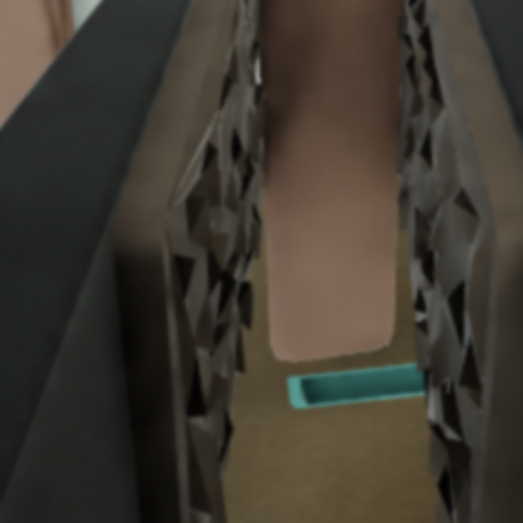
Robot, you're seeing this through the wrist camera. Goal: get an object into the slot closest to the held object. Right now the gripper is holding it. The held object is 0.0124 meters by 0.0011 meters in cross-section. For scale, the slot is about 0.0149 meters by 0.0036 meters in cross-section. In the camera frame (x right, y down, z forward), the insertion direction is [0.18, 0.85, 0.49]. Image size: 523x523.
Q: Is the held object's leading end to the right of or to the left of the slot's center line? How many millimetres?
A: 2.5 mm left

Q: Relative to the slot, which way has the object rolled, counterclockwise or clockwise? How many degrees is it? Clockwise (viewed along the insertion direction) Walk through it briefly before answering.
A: Across its leading end, its midline runs from x=274, y=364 to x=392, y=347
Matched to the slot, that would run from x=274, y=354 to x=393, y=357
So it's rolled about 13° counterclockwise
Answer: 13° counterclockwise

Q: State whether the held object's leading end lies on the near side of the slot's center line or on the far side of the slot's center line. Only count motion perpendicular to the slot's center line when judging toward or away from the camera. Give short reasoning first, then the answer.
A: Leading end at x=333, y=356, slot at x=366, y=384
Gap along the axis ≈ 10.3 mm
Pushed straight in, it lands at x=352, y=424
Its miss has a component of 34.8 px to the near side
Scale that way ≈ 7.7 px/mm
Offset = 34.8 / 7.7 = 4.5 mm
Answer: Near side

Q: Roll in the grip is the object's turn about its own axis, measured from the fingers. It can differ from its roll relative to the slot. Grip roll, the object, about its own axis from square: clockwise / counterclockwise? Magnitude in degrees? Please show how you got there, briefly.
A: Across its leading end, its midline runs from x=274, y=364 to x=392, y=347
Square in the fingers, that would run from x=273, y=356 to x=393, y=355
So it's rolled about 11° counterclockwise
Answer: 11° counterclockwise

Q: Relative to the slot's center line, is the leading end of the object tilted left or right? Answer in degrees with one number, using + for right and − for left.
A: -11

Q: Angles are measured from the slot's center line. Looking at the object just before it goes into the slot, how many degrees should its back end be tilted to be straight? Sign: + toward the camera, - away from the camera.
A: +3°

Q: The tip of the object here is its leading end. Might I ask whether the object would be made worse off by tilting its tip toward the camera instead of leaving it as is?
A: Yes
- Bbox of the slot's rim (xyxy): [299, 363, 433, 404]
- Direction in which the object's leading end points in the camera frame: [0.00, 0.91, 0.42]
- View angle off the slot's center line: 41°
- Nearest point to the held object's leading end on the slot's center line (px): x=349, y=316
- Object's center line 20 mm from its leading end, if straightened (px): x=292, y=200
